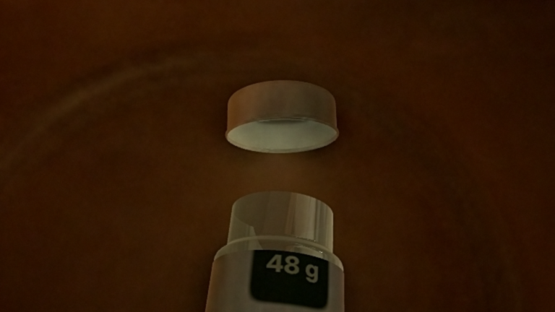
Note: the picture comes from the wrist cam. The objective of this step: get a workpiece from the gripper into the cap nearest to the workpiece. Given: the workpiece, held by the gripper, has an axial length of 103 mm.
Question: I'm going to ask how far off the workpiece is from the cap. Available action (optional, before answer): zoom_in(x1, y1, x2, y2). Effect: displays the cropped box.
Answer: zoom_in(160, 42, 430, 312)
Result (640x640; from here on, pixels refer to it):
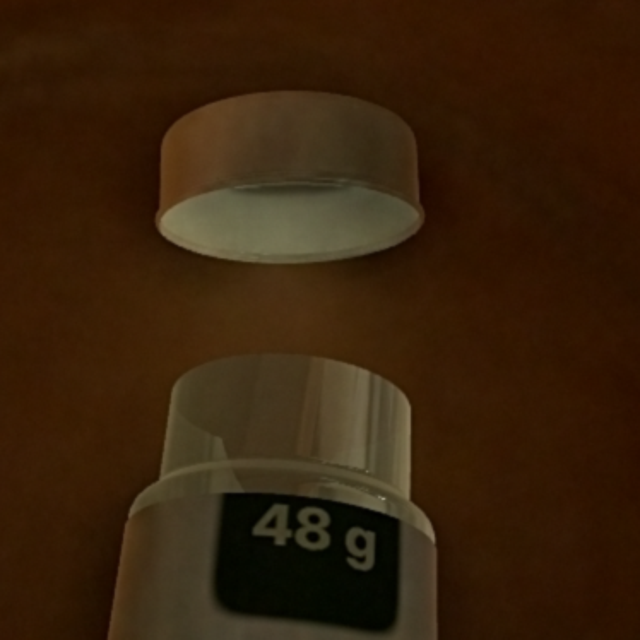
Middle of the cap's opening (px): (289, 225)
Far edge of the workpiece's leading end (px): (288, 452)
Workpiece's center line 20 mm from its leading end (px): (280, 539)
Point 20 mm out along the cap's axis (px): (292, 355)
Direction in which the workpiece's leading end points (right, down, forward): [0.08, -0.85, 0.52]
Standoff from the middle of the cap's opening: 26.8 mm
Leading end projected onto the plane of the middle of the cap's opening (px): (287, 237)
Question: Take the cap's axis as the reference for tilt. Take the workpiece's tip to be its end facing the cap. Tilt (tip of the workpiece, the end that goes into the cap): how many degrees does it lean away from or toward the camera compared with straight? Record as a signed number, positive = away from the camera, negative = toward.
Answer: 16°
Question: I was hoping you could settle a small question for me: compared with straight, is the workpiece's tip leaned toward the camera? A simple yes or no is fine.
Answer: No
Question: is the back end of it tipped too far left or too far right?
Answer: left
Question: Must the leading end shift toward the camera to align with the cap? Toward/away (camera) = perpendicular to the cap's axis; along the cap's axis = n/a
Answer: Yes
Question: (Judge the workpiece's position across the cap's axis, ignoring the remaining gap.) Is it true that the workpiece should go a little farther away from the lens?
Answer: No
